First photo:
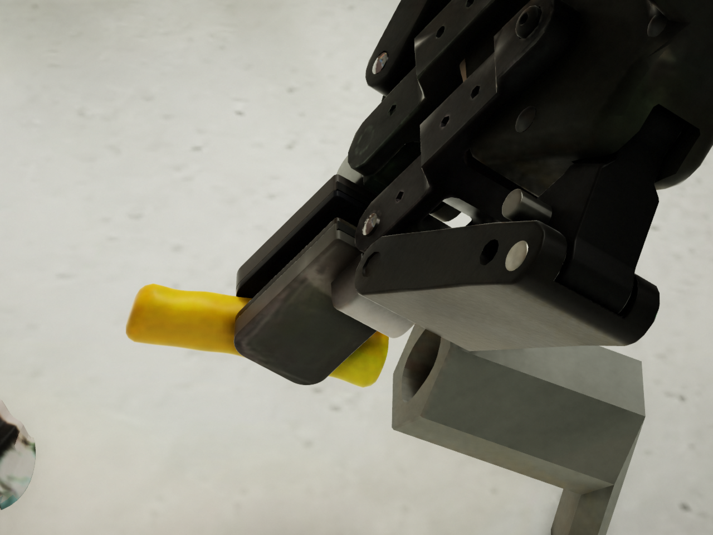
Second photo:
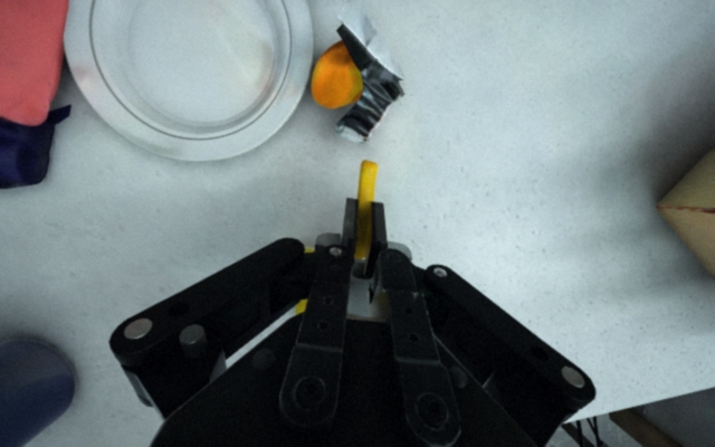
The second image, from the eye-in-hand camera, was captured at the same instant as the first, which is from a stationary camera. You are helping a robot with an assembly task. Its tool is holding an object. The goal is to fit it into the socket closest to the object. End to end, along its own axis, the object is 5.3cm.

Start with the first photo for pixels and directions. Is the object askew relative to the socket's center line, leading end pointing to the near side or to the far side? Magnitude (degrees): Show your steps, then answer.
If it were straight, the object would be seen about 72° from end-on
It's seen about 78° from end-on
Its tail end leans 78 - 72 = 6° to the far side, so its leading end points to the near side
So: Near side, 6°
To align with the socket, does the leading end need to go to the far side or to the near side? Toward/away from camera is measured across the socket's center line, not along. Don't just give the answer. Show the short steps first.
The first photo: leading end at (384, 358), socket at (420, 360)
The second photo: leading end at (355, 256), socket at (361, 270)
Let g be the gap along the axis, d the offset away from the first photo's camera, and s the offset downward in the first photo
s ≈ 2.0 mm
In the first photo it looks 7.2 mm out along the axis: 0.95 g + 0.31 d = 7.2
In the second photo it looks -4.8 mm across the axis (right is positive): 0.64 d - 0.76 s = -4.8
Solving: g = 9.3 mm, d = -5.1 mm
So: Far side
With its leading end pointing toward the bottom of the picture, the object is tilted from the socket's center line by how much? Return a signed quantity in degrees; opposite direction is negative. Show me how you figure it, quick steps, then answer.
Leading end at (384, 358)
50 mm back along its center line: (145, 312)
If it were straight, that would be at (159, 278)
The difference has a component of 36.7 px toward the bottom of the picture
At about 5.0 px/mm, that's 36.7 / 5.0 = 7.3 mm
Its tail end leans asin(7.3 / 50) = 8° that way, so its leading end points toward the top of the picture
So: -8
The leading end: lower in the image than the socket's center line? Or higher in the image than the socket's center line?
Lower
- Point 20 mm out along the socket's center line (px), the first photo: (333, 329)
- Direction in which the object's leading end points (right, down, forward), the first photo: [0.96, 0.19, 0.20]
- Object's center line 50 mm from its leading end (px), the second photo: (369, 167)
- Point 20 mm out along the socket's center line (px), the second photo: (368, 239)
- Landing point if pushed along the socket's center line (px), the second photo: (352, 270)
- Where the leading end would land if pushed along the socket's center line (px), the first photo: (424, 372)
